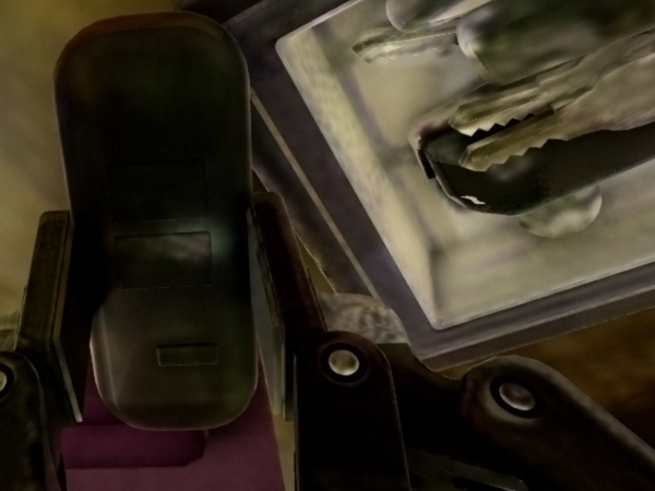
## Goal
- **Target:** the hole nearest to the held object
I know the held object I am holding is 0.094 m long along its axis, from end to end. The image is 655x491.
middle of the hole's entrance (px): [119, 428]
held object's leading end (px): [179, 418]
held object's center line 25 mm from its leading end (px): [171, 330]
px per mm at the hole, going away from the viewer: 4.0
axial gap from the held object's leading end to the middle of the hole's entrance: 2.4 mm
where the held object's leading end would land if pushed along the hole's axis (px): [180, 424]
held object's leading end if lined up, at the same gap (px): [117, 423]
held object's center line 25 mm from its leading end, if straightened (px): [171, 350]
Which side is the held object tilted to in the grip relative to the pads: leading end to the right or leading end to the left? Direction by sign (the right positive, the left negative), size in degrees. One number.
-1
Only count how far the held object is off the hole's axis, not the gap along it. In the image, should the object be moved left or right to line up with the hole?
Left
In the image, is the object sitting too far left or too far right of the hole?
Right
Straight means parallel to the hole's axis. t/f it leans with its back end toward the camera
false
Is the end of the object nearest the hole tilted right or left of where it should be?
left
